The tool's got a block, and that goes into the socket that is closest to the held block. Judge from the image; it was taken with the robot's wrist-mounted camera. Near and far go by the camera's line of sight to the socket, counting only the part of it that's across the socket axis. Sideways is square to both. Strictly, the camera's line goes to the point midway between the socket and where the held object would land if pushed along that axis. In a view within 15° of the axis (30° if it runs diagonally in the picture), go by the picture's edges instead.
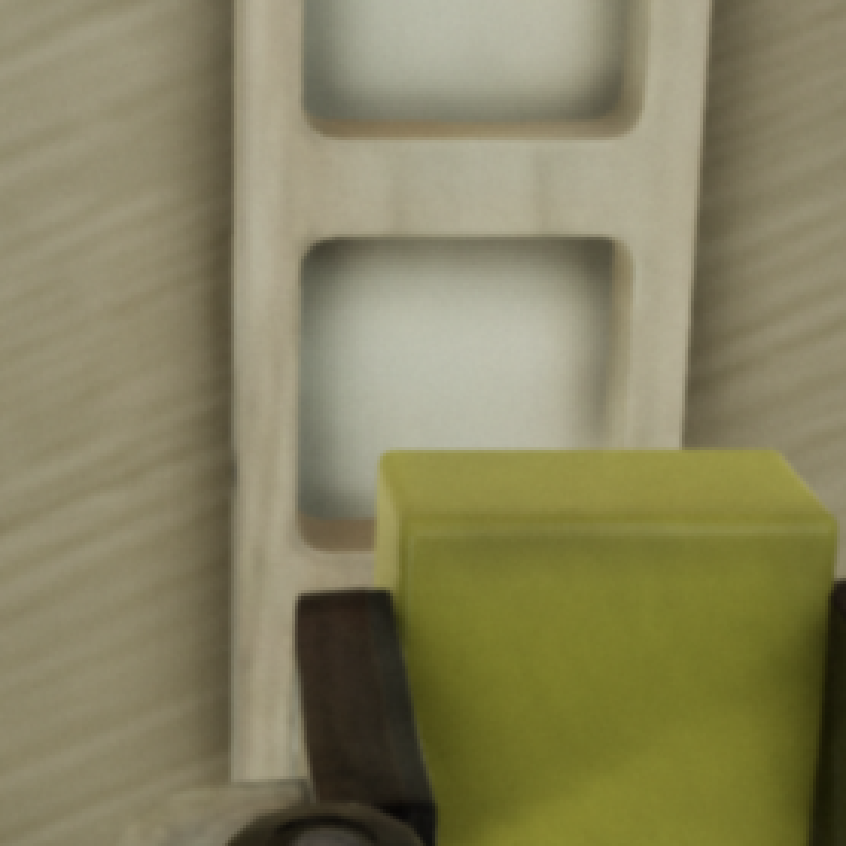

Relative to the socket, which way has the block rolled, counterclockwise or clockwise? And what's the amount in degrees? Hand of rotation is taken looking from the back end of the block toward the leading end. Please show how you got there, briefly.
Across its leading end, its midline runs from (371, 632) to (765, 629)
Matched to the socket, that would run from (370, 632) to (765, 628)
So it's rolled about 0°
Final answer: 0°

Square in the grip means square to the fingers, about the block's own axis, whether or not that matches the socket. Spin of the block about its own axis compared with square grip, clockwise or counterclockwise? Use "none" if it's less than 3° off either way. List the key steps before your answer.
Across its leading end, its midline runs from (371, 632) to (765, 629)
Square in the fingers, that would run from (370, 637) to (765, 623)
So it's rolled about 2° clockwise
Final answer: none

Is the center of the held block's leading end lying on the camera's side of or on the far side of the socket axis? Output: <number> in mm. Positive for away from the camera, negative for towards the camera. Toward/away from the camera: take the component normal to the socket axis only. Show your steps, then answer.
Leading end at (569, 630), socket at (463, 398)
Gap along the axis ≈ 91.6 mm
Pushed straight in, it lands at (420, 321)
Its miss has a component of 87.4 px towards the camera
Scale that way ≈ 8.01 px/mm
Offset = 87.4 / 8.01 = 10.9 mm
Final answer: -10.9

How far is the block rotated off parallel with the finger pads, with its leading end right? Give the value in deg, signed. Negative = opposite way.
0

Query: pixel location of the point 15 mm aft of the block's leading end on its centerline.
(606, 710)

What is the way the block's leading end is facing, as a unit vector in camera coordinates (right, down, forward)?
[-0.07, -0.28, 0.96]

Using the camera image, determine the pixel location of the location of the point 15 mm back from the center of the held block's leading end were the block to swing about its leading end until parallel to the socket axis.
(608, 711)

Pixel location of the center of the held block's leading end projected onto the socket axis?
(629, 737)
